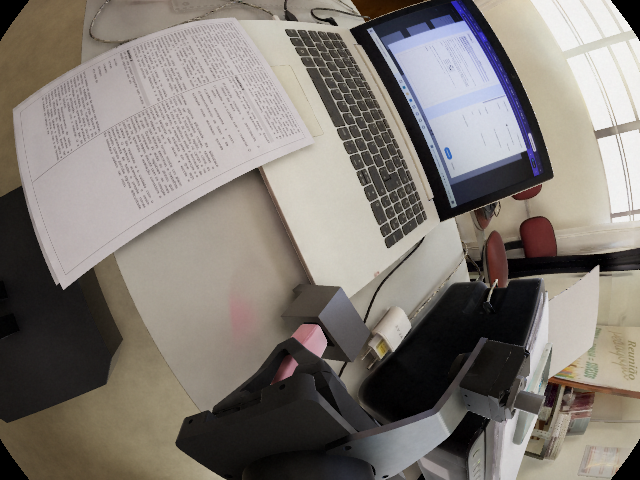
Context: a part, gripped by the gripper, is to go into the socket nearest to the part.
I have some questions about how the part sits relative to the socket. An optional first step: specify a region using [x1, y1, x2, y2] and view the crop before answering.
[240, 260, 360, 380]
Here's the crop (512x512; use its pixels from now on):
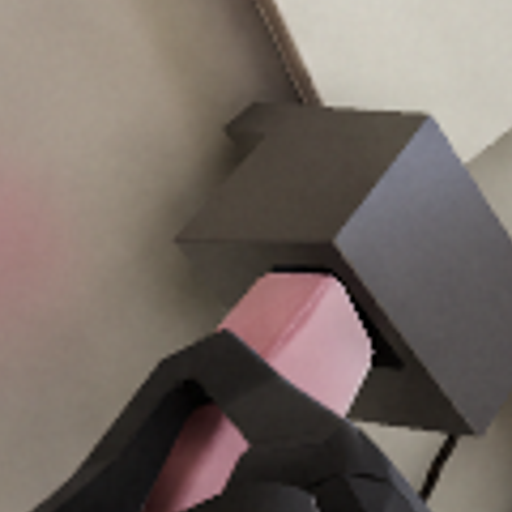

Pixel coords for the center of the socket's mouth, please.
[337, 318]

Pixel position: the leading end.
[323, 306]

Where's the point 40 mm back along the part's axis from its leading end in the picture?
[216, 473]

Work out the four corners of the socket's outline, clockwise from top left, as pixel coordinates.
[266, 265], [331, 266], [409, 370], [343, 364]

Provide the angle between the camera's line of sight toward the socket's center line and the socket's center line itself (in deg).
64°

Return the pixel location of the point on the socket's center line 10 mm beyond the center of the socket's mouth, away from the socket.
[309, 356]

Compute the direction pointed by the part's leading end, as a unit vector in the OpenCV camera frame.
[0.43, -0.47, 0.77]

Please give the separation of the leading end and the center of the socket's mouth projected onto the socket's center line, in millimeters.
3.7 mm

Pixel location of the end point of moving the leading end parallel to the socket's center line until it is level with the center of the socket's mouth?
[334, 292]

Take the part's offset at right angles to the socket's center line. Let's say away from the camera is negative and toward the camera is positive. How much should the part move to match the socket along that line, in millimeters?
-8.0 mm

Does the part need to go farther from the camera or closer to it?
Farther from the camera, by 8.0 mm.

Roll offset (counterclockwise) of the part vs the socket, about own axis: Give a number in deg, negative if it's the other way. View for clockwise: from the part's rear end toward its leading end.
-10
